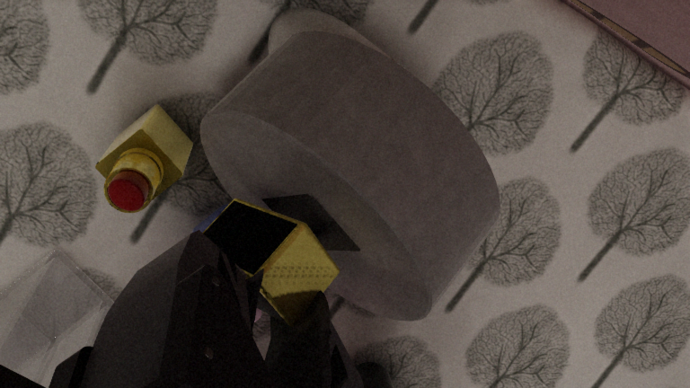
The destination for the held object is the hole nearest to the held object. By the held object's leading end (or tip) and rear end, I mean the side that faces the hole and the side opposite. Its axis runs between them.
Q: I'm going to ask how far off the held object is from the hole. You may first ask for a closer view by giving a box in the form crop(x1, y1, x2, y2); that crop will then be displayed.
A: crop(170, 120, 410, 360)
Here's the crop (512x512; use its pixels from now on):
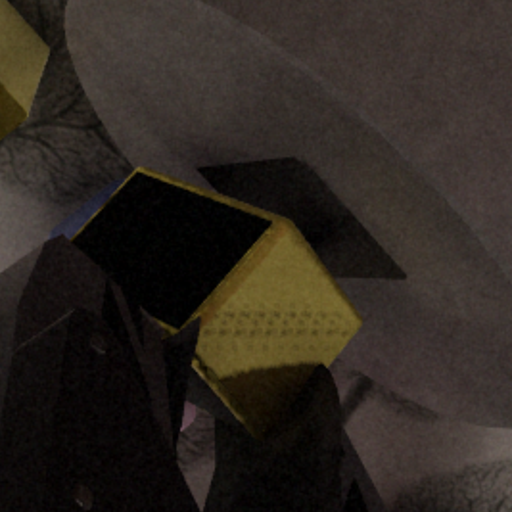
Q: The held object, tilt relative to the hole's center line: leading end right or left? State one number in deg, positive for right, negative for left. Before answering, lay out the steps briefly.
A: Leading end at (253, 239)
10 mm back along its center line: (205, 293)
If it were straight, that would be at (204, 292)
The difference has a component of 1.0 px right
At about 7.54 px/mm, that's 1.0 / 7.54 = 0.1 mm
Its rear end leans asin(0.1 / 10) = 1° that way, so its leading end points left
Answer: -1
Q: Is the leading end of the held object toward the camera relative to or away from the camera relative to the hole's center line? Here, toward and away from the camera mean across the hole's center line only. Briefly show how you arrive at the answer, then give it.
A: Leading end at (253, 239), hole at (297, 220)
Gap along the axis ≈ 7.0 mm
Pushed straight in, it lands at (285, 202)
Its miss has a component of 6.1 px toward the camera
Scale that way ≈ 2.33 px/mm
Offset = 6.1 / 2.33 = 2.6 mm
Answer: toward
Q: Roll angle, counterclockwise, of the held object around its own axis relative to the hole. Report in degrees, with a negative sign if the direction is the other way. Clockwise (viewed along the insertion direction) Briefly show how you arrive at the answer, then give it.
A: Across its leading end, its midline runs from (213, 186) to (290, 288)
Matched to the hole, that would run from (200, 184) to (304, 292)
So it's rolled about 19° clockwise
Answer: -19
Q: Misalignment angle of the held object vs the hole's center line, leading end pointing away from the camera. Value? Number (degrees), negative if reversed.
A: -1
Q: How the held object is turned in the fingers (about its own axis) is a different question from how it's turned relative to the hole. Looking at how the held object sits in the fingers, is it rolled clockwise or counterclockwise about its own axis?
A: clockwise
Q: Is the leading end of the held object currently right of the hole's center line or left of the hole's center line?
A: left
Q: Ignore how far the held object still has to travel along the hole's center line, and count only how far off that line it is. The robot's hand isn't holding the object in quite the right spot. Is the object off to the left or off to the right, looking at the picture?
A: It's off to the left.
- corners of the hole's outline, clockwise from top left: (195, 168), (300, 155), (411, 279), (294, 275)
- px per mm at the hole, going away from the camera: 2.3
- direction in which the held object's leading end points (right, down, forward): [0.61, -0.71, 0.35]
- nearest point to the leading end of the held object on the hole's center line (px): (264, 257)
